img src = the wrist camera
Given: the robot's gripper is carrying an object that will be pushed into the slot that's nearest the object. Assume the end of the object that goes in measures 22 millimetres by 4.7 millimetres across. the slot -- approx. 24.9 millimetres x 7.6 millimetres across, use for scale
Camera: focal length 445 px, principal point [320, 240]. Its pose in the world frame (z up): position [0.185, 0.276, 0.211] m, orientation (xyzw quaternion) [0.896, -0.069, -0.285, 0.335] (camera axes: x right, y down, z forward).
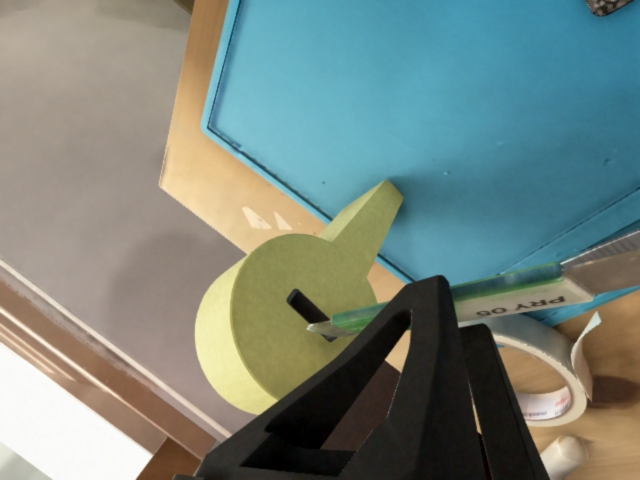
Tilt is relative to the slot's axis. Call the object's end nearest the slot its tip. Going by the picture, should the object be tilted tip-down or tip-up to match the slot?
tip-down
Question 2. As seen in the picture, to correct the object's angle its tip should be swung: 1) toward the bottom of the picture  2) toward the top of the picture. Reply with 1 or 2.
1
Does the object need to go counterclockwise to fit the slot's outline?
No
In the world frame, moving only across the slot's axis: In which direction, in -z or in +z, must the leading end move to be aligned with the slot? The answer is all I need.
-z
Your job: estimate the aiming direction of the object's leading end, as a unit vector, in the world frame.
[-0.92, -0.40, 0.06]
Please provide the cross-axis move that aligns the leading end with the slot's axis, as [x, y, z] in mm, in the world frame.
[-1.7, 2.7, -8.0]
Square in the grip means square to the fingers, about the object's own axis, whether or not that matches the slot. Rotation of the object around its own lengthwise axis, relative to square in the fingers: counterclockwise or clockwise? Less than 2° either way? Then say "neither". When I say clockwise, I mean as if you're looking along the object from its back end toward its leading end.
counterclockwise
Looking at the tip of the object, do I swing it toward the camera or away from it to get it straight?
Away
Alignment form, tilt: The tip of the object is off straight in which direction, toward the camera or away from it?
The tip is off straight by 7° toward the camera.
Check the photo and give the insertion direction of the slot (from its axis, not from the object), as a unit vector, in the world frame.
[-0.85, -0.52, 0.00]
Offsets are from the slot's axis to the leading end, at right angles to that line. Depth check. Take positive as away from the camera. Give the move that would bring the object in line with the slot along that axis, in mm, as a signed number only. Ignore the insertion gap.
+5
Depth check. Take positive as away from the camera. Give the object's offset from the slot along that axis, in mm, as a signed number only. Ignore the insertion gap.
-5
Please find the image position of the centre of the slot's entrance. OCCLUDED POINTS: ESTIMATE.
[314, 316]
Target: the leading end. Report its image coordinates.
[317, 332]
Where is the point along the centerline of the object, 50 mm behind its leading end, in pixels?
[416, 312]
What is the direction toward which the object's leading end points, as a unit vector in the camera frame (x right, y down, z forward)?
[-0.66, 0.28, 0.70]
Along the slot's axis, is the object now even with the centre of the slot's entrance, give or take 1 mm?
no
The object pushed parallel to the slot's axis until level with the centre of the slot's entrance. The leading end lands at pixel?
[310, 335]
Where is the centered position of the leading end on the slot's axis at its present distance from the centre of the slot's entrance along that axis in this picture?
[321, 313]
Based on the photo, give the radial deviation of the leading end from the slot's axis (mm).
9 mm
